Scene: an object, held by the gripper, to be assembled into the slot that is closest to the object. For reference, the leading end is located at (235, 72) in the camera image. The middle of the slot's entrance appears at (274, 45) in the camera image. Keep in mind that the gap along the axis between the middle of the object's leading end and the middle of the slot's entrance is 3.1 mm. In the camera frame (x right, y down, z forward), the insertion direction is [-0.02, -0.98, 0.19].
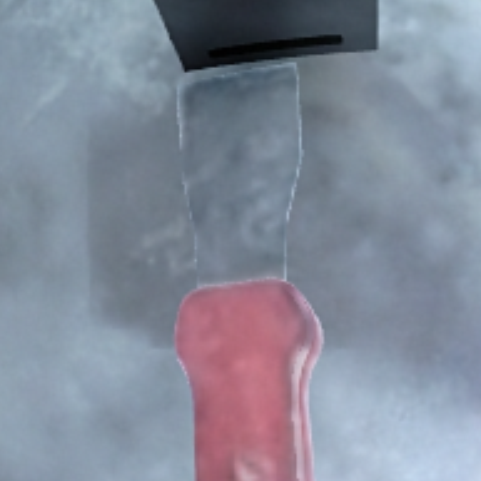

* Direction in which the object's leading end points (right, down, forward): [-0.03, -0.99, 0.15]
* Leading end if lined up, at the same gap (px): (275, 54)
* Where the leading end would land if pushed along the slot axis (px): (234, 63)

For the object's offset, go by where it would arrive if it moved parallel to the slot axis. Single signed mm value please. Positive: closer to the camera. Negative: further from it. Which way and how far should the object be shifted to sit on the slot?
5.8

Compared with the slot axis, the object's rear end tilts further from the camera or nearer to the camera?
Further

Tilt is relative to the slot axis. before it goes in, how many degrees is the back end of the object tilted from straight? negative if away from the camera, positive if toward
-3°

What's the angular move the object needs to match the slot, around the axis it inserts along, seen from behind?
6 degrees clockwise

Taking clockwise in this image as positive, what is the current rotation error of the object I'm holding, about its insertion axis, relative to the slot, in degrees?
-6°
